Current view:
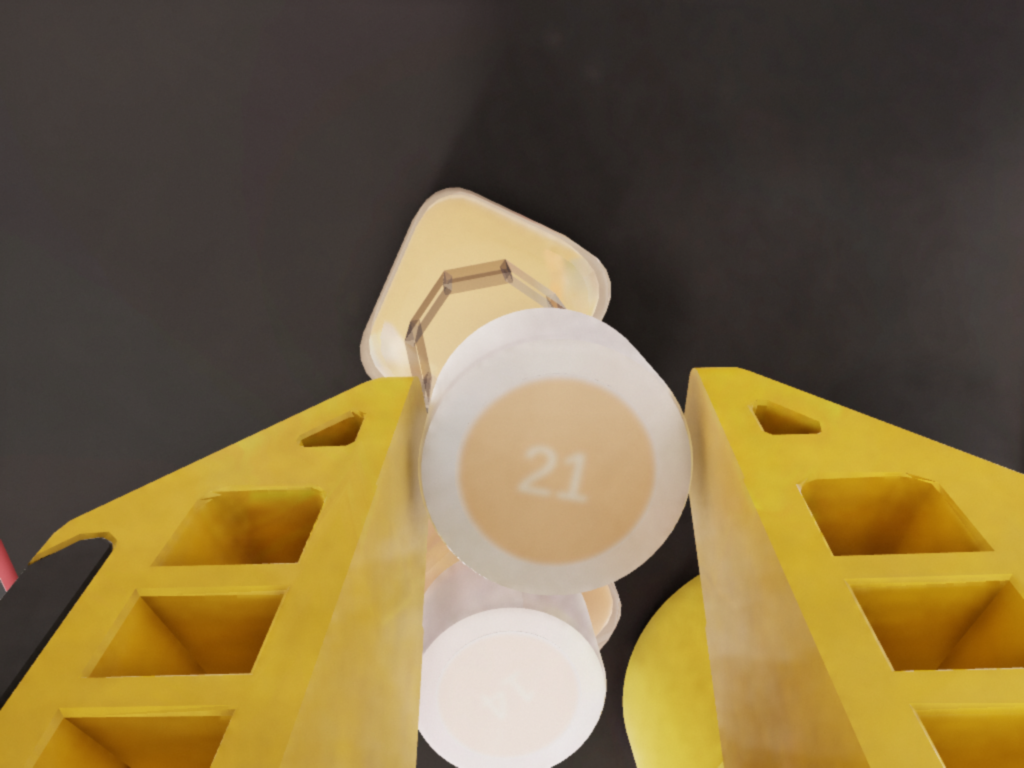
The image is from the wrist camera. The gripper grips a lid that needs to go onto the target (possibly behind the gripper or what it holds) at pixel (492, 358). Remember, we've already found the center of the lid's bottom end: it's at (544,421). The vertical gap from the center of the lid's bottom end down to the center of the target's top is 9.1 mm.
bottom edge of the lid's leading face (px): (543,529)
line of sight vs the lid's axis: 16 deg
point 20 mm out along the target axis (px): (499,400)
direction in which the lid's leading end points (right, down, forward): [-0.03, -0.23, 0.97]
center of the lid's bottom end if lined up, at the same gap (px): (495,375)
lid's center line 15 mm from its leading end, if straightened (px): (558,463)
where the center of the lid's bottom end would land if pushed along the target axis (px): (538,401)
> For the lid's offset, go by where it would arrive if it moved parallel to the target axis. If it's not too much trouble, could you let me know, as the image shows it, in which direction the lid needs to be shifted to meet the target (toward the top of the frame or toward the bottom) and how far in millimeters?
Toward the top of the frame, 6 mm
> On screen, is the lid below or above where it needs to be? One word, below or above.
below
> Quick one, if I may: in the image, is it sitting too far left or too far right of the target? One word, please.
right
